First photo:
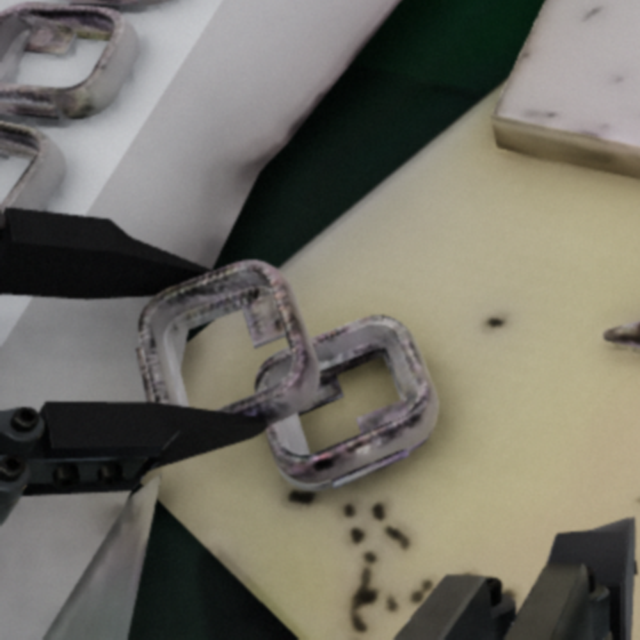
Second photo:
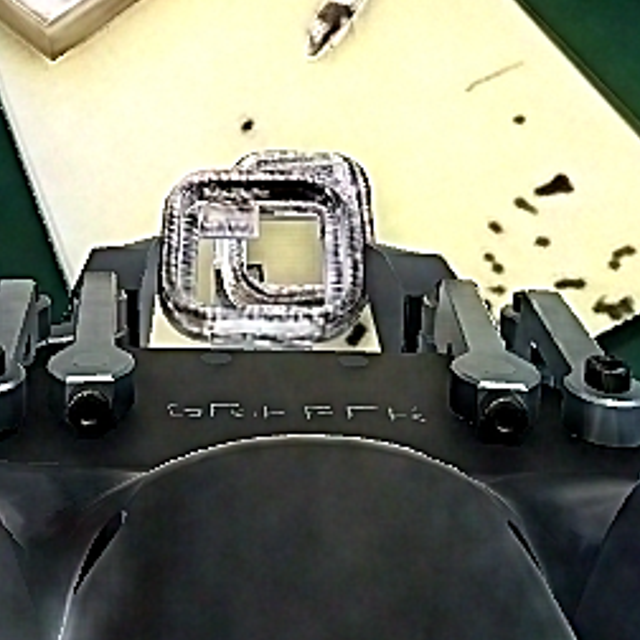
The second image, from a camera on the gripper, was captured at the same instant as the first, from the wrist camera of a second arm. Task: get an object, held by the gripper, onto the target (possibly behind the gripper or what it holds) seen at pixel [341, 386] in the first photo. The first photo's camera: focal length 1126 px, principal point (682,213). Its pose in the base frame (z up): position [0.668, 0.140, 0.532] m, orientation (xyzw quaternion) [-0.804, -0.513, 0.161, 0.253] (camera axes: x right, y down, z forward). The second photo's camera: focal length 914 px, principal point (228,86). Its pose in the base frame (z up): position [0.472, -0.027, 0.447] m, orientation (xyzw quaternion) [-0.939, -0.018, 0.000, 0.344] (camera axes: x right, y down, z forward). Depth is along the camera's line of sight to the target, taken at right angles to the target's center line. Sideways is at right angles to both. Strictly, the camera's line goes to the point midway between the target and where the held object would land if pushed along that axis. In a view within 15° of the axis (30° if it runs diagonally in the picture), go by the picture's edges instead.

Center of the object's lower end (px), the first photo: (234,359)
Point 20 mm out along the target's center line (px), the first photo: (324,355)
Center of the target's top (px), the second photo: (300,218)
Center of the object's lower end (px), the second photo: (260,263)
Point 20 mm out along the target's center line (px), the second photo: (306,178)
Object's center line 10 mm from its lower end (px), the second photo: (262,243)
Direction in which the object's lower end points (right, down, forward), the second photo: [-0.02, 0.63, 0.78]
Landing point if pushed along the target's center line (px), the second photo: (258,294)
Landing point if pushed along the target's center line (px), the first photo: (253,385)
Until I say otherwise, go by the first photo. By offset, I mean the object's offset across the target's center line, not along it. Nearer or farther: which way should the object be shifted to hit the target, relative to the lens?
Nearer
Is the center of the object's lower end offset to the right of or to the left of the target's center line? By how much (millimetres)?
Left, 20.7 mm
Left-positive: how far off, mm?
20.7 mm
